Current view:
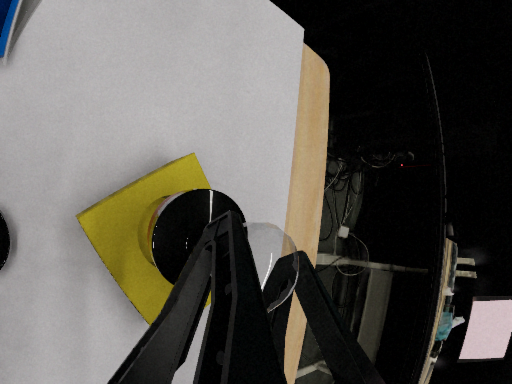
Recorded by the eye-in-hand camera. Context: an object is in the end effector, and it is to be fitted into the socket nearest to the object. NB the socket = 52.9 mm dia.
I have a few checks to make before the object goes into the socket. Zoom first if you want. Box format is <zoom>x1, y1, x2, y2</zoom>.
<zoom>80, 60, 380, 360</zoom>
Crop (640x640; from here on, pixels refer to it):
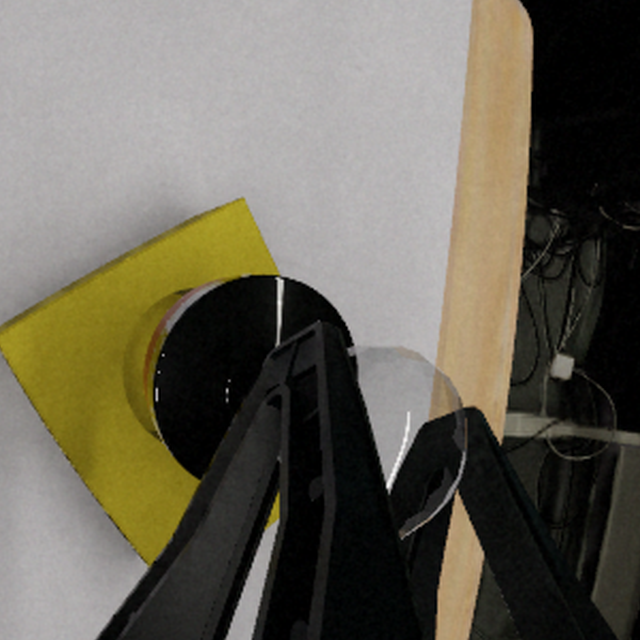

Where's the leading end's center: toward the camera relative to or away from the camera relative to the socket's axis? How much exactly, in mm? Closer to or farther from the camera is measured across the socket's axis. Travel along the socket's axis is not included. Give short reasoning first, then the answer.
Leading end at (238,374), socket at (201,370)
Gap along the axis ≈ 39.7 mm
Pushed straight in, it lands at (181,363)
Its miss has a component of 21.3 px toward the camera
Scale that way ≈ 2.88 px/mm
Offset = 21.3 / 2.88 = 7.4 mm
Final answer: Toward, 7.4 mm

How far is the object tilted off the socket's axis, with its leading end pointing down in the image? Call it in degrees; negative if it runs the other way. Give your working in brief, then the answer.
Leading end at (238,374)
50 mm back along its center line: (344,431)
If it were straight, that would be at (365,396)
The difference has a component of 38.2 px down in the image
At about 5.53 px/mm, that's 38.2 / 5.53 = 6.9 mm
Its rear end leans asin(6.9 / 50) = 8° that way, so its leading end points up in the image
Final answer: -8

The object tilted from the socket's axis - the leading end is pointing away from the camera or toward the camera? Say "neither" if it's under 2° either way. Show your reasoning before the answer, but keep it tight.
Leading end at (238,374)
50 mm back along its center line: (344,431)
If it were straight, that would be at (365,396)
The difference has a component of 12.7 px toward the camera
At about 4.28 px/mm, that's 12.7 / 4.28 = 3.0 mm
Its rear end leans asin(3.0 / 50) = 3° that way, so its leading end points away from the camera
Final answer: Away

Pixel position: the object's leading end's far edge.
(318,390)

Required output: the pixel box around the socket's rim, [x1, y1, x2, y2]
[122, 287, 271, 450]

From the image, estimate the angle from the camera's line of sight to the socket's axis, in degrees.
24°

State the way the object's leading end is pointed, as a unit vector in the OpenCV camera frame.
[-0.58, -0.07, 0.81]

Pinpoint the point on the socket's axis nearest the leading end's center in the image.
(262,382)
